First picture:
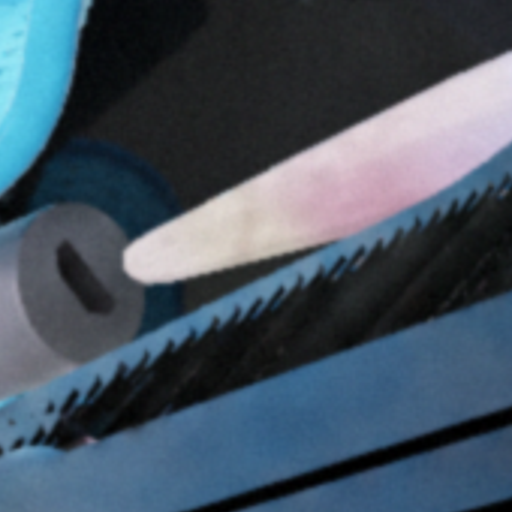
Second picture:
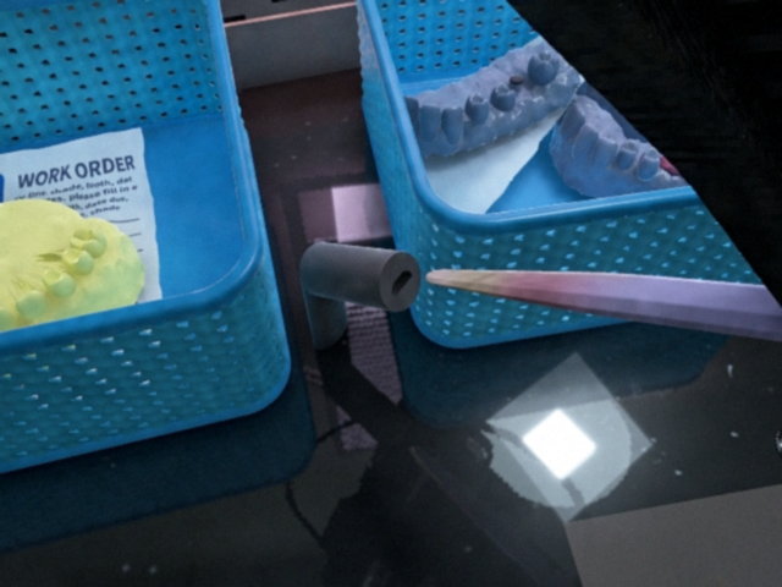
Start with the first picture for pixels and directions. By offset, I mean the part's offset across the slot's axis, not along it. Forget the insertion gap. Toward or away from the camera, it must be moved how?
Away from the camera
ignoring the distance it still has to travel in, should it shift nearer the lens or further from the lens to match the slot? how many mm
further from the lens, 2.9 mm
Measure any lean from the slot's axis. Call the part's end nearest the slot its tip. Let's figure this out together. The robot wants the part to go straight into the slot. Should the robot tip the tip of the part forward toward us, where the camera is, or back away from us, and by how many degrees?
Forward toward us, 2 degrees.
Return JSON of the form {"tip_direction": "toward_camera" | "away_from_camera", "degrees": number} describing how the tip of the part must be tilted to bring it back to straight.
{"tip_direction": "toward_camera", "degrees": 2}
